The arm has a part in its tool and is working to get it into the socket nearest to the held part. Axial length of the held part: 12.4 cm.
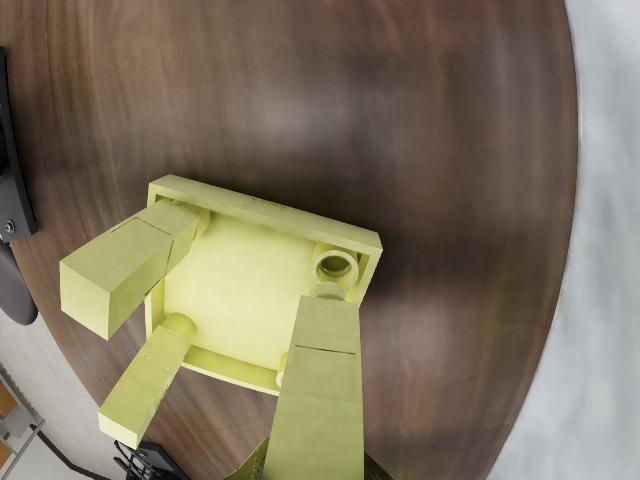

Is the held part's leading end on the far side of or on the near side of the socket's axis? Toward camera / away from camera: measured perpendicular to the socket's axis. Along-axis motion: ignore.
Far side
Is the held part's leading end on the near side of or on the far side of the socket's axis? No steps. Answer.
Far side
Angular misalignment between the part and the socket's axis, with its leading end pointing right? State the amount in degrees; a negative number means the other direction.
1
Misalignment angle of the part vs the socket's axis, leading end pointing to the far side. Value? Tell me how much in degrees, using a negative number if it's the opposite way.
-2
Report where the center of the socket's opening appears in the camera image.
(334, 272)
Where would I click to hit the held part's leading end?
(328, 294)
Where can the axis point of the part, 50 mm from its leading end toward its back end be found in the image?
(322, 353)
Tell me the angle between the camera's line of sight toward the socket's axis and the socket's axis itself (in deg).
28°
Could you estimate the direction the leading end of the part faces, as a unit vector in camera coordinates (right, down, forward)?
[0.07, -0.41, 0.91]
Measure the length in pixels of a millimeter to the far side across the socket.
1.3
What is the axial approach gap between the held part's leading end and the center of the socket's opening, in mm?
23 mm
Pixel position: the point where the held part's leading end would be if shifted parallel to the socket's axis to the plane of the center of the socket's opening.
(329, 276)
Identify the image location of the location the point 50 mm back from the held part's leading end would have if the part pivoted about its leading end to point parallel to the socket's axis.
(324, 351)
